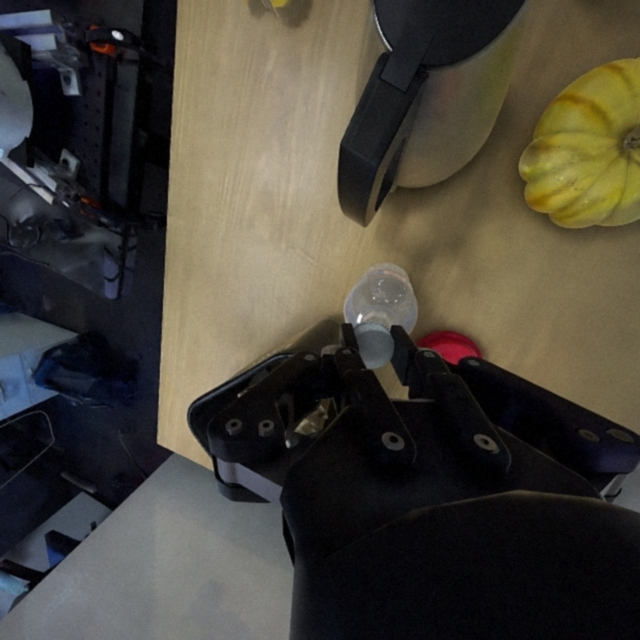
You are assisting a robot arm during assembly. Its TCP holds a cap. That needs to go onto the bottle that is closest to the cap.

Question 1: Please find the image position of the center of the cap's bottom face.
(369, 341)
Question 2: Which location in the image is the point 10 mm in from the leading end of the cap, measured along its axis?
(371, 348)
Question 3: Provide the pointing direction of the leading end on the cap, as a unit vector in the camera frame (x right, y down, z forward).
[0.01, -0.37, 0.93]
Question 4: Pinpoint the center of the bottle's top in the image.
(376, 329)
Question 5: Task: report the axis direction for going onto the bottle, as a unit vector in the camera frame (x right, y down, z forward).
[0.26, -0.29, 0.92]
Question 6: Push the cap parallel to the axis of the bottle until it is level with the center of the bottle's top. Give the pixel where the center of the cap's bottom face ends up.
(371, 330)
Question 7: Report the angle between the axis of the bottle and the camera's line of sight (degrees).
19 degrees
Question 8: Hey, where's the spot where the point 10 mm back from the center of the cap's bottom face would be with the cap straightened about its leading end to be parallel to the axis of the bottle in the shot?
(367, 346)
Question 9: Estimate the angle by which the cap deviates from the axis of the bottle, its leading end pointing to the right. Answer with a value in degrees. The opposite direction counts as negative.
-15
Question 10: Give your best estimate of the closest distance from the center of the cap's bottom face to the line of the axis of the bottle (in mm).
3.3 mm
